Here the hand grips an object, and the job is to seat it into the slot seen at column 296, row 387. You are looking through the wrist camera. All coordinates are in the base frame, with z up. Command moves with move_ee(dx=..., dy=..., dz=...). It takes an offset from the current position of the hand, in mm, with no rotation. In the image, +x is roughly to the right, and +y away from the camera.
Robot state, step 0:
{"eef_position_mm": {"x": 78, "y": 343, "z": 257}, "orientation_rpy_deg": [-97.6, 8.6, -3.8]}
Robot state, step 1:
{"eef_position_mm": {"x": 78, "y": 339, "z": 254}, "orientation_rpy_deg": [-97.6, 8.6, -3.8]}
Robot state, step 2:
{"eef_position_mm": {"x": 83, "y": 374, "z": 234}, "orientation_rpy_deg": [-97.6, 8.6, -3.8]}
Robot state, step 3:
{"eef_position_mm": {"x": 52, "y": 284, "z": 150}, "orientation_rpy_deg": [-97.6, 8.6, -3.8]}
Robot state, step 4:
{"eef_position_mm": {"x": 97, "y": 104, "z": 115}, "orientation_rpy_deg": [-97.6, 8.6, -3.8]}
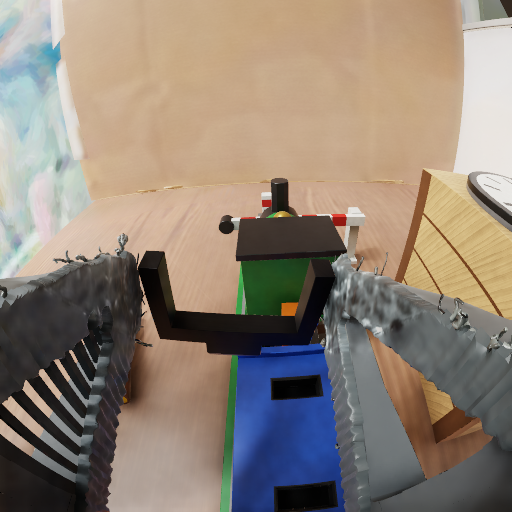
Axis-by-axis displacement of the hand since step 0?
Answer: {"x": 19, "y": -239, "z": -142}
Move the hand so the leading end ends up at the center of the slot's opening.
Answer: move_ee(dx=25, dy=-7, dz=-29)
